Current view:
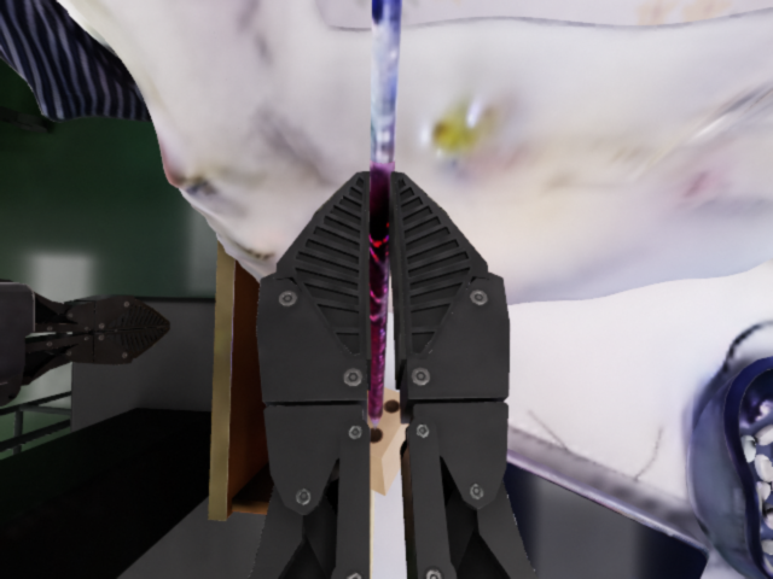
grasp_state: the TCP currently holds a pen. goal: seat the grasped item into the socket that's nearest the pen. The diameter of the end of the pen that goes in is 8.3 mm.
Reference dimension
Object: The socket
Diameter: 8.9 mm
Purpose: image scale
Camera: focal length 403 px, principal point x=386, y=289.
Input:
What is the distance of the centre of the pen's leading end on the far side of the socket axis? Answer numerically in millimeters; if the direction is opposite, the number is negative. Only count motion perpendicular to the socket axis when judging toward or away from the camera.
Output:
2.5

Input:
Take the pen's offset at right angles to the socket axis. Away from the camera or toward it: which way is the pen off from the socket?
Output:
away

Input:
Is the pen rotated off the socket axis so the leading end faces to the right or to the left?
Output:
Left

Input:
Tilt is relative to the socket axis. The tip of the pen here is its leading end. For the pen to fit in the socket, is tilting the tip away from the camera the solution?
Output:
No

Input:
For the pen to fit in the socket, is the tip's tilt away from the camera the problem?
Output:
Yes

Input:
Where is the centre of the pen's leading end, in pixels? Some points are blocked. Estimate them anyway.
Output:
x=375, y=428

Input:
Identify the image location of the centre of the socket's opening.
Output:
x=374, y=435

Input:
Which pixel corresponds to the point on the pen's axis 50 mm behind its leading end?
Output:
x=376, y=368

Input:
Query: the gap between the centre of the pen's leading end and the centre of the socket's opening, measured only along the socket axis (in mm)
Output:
2.1 mm

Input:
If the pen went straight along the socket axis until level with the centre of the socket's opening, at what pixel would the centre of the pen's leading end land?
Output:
x=375, y=431
